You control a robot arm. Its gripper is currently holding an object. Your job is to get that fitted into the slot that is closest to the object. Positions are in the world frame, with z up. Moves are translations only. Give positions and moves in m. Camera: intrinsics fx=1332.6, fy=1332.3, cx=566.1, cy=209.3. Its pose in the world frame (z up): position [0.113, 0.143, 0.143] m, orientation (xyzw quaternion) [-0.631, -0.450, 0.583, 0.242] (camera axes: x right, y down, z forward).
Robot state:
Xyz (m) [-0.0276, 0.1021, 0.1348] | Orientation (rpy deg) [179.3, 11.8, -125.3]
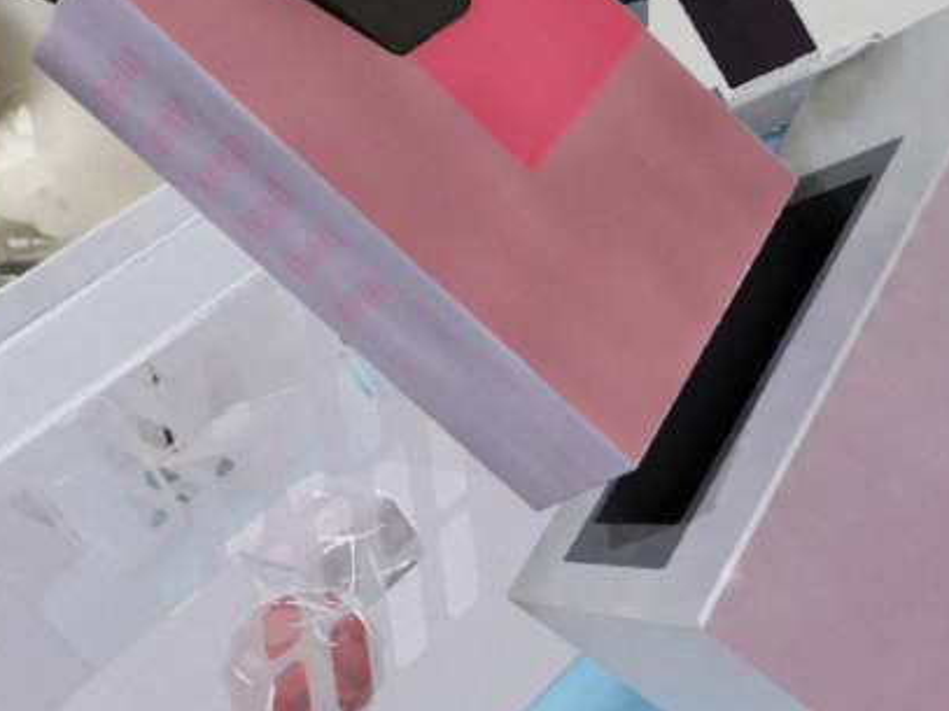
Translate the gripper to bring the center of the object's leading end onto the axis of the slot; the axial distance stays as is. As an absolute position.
[-0.0357, 0.1029, 0.1357]
